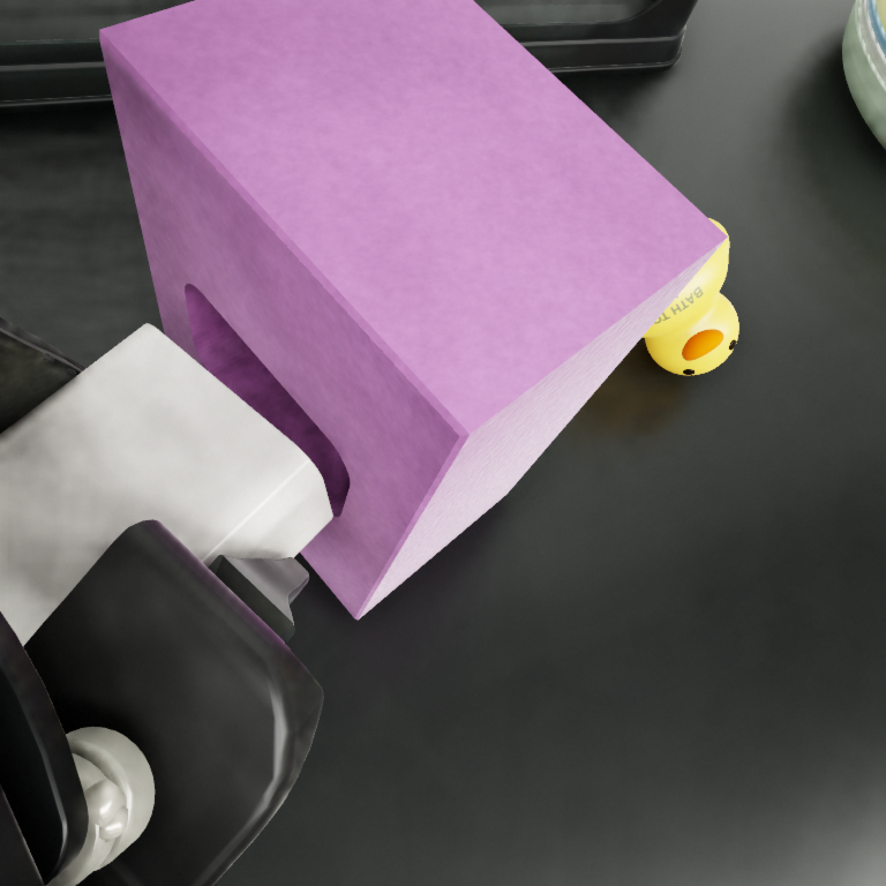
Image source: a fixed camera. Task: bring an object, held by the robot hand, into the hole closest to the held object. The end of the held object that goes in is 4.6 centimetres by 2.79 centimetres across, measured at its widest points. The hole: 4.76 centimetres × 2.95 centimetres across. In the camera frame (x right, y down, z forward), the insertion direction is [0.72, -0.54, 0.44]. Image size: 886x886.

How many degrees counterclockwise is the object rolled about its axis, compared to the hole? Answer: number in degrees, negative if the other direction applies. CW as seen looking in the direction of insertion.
+9
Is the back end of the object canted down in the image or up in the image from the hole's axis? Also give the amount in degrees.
8° down
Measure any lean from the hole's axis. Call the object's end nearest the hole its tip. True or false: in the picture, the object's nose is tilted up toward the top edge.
True
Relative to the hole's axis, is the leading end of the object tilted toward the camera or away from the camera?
toward
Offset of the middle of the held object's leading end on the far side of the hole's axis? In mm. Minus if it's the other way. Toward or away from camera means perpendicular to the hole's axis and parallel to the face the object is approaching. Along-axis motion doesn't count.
+0.6
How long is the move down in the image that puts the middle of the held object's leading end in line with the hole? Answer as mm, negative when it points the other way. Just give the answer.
-0.4
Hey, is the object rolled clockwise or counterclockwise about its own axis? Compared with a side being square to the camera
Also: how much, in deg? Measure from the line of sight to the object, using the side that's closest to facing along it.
30° counterclockwise
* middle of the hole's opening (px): (264, 406)
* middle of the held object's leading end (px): (241, 423)
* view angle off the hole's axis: 74°
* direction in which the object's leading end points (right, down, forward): [0.65, -0.66, 0.38]
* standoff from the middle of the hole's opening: 5.3 mm
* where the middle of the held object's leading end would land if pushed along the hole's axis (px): (265, 408)
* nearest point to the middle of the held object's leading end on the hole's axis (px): (240, 421)
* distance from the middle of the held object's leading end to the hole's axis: 0.8 mm
